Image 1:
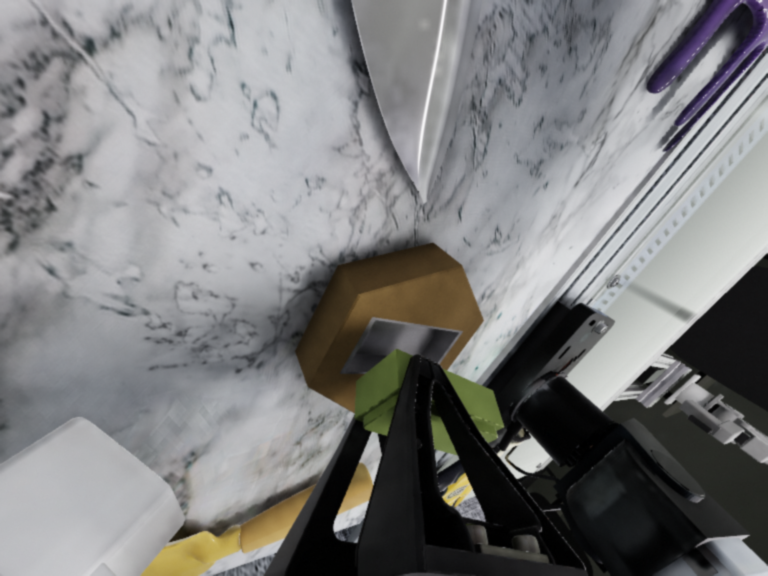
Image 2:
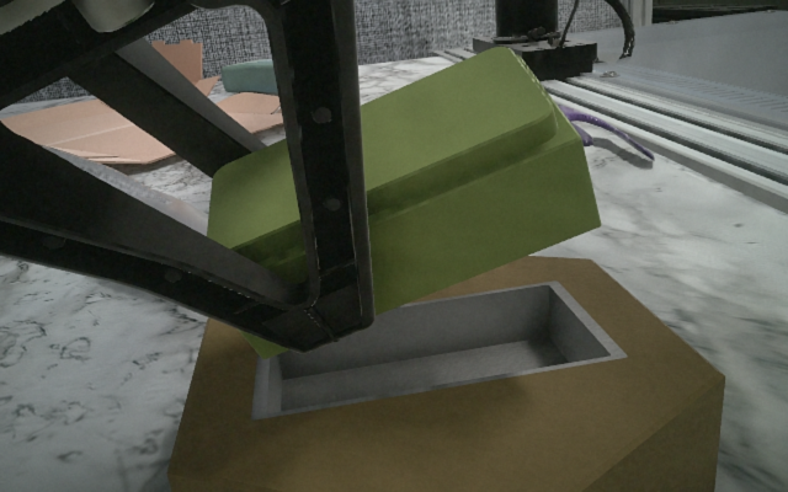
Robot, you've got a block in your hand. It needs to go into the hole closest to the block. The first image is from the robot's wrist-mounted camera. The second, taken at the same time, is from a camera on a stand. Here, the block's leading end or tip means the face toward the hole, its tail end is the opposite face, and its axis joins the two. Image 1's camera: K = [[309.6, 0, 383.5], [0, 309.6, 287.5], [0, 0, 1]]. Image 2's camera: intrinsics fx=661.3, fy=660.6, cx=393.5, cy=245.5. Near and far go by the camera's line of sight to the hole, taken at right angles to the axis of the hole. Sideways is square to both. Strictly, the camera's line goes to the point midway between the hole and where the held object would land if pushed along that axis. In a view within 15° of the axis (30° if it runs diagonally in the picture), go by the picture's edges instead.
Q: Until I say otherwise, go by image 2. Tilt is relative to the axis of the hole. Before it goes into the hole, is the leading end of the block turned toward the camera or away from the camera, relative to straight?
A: away
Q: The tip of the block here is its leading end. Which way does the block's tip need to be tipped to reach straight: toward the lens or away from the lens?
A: Toward the lens, by 20°.
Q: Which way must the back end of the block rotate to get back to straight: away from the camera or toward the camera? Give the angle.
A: Away from the camera, 20°
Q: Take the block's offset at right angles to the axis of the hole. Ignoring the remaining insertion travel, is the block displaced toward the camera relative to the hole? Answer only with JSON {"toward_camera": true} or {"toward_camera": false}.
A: {"toward_camera": true}
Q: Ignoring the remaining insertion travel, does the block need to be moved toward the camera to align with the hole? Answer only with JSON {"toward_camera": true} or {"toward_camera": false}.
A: {"toward_camera": false}
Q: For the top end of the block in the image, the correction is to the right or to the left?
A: right
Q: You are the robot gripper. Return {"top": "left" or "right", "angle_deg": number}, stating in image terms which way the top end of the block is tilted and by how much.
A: {"top": "left", "angle_deg": 16}
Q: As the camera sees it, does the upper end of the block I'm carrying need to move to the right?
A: Yes
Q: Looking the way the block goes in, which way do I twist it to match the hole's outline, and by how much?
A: Counterclockwise, 4°
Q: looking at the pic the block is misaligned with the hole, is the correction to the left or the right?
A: to the right
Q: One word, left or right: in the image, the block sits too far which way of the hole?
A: left
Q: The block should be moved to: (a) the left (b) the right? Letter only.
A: b
